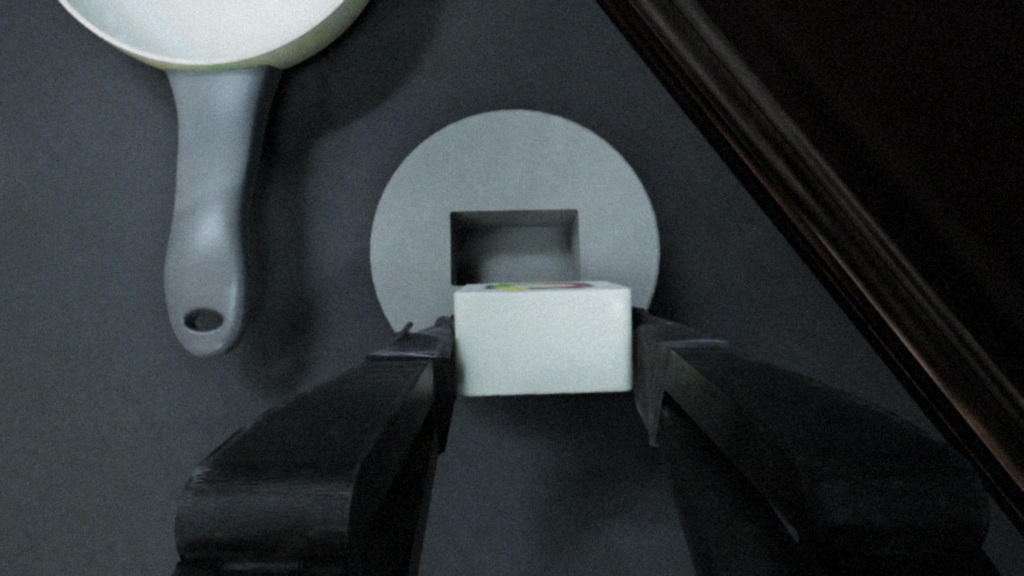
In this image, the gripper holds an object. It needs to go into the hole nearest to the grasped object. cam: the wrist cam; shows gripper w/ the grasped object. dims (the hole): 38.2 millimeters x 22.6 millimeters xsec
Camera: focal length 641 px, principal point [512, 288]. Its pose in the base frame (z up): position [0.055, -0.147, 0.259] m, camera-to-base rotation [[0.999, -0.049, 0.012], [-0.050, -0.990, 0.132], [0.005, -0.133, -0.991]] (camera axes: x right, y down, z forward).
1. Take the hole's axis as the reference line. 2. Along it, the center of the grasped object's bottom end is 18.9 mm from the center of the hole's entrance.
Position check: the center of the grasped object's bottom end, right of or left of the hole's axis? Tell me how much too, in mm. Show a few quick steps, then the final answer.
Bottom at [537, 321], hole at [515, 247]
Gap along the axis ≈ 18.9 mm
Pushed straight in, it lands at [534, 326]
Its miss has a component of 19.0 px right
Scale that way ≈ 3.4 px/mm
Offset = 19.0 / 3.4 = 5.6 mm
=> 5.6 mm right
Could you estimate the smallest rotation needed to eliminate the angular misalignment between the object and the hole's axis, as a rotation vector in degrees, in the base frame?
[-11, 0, 0]
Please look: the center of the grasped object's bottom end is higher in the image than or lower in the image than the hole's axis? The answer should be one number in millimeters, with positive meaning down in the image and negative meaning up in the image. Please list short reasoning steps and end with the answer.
Bottom at [537, 321], hole at [515, 247]
Gap along the axis ≈ 18.9 mm
Pushed straight in, it lands at [534, 326]
Its miss has a component of 79.6 px down in the image
Scale that way ≈ 3.37 px/mm
Offset = 79.6 / 3.37 = 23.6 mm
=> 23.6
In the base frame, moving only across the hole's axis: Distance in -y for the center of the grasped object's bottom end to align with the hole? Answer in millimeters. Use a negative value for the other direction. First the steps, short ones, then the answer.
Move right ≈ -5.6 mm, along [1.00, -0.05, 0.00]
Move down in the image ≈ -23.6 mm, along [-0.05, -1.00, 0.00]
y: -5.6 × -0.05 + -23.6 × -1.0 = 23.9 mm
=> -23.9
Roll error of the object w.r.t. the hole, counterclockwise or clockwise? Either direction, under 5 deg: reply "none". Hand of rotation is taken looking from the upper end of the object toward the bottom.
none
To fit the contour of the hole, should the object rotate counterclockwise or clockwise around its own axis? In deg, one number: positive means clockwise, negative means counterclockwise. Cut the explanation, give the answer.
0
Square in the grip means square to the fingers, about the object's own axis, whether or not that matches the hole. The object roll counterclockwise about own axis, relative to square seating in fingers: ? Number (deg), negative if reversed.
1
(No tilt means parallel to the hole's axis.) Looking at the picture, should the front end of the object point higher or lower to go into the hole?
lower
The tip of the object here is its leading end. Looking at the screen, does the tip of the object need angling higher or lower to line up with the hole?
Lower
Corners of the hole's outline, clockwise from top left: [450, 211], [578, 208], [581, 283], [451, 286]
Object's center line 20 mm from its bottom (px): [541, 331]
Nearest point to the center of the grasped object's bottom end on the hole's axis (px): [515, 233]
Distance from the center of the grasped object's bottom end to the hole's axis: 24.3 mm
